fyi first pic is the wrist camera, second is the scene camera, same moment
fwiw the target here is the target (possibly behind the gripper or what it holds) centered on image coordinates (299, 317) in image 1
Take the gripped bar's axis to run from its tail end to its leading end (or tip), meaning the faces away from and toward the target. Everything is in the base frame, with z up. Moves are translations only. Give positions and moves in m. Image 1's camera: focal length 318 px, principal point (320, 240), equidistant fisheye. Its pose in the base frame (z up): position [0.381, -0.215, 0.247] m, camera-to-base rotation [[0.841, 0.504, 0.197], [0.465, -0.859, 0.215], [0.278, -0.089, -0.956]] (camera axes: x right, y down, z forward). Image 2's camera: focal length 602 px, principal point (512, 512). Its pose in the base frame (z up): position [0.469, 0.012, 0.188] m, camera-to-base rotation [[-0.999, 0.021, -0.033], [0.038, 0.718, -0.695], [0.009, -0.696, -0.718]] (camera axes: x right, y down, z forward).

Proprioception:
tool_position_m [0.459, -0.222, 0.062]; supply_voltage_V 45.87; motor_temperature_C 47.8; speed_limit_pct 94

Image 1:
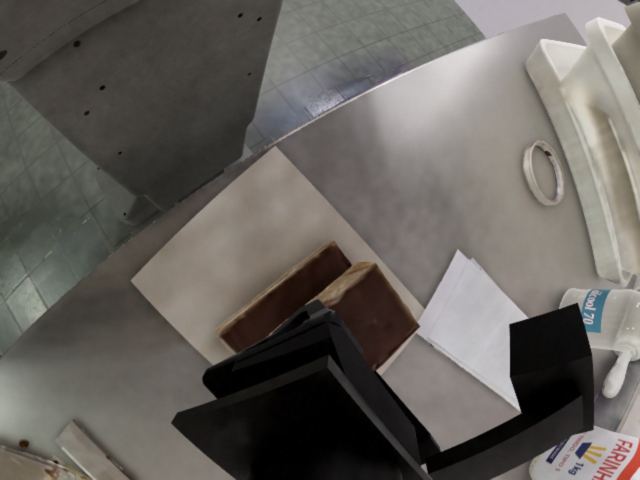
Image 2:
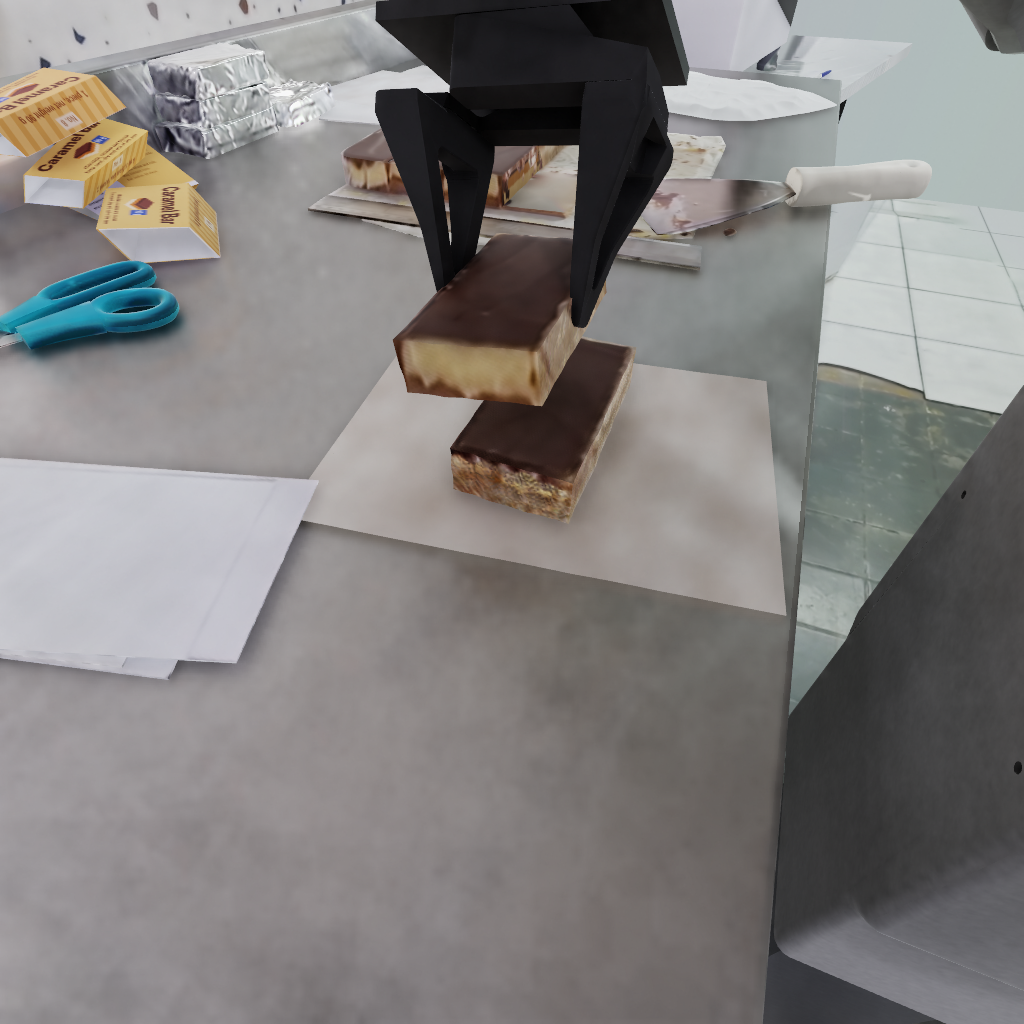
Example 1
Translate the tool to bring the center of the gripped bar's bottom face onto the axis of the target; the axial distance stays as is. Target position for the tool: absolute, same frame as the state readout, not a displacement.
[0.442, -0.219, 0.062]
